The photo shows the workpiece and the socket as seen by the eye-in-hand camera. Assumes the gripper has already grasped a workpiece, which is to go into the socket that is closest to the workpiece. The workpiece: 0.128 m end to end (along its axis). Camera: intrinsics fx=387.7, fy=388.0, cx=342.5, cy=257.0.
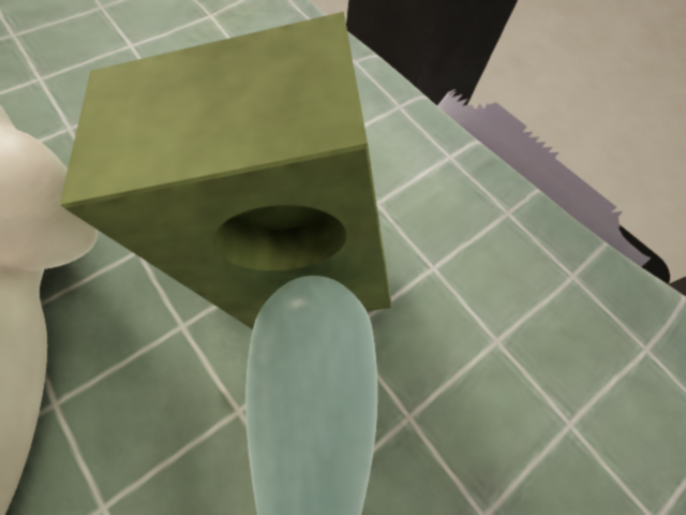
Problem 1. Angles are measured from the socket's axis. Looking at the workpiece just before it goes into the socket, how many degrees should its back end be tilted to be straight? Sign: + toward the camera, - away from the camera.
+6°

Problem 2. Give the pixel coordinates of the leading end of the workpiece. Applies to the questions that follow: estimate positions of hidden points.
(314, 278)

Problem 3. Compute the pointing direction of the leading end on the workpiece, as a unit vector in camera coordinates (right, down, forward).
[0.00, -0.94, 0.34]

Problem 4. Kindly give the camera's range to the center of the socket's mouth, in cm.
9.0 cm

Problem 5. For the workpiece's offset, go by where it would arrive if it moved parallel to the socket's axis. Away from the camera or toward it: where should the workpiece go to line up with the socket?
Toward it

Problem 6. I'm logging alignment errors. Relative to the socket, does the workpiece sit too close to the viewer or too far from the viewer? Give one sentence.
It sits too far from the viewer.

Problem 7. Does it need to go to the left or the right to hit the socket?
left

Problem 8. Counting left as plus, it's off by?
-7.7 mm

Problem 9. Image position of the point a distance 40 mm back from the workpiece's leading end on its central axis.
(309, 446)

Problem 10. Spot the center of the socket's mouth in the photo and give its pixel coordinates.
(280, 242)

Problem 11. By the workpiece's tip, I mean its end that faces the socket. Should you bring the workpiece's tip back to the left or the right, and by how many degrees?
The left, 6°

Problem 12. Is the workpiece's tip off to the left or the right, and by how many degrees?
The right, 6°

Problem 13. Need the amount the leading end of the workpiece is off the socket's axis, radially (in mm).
16.9 mm
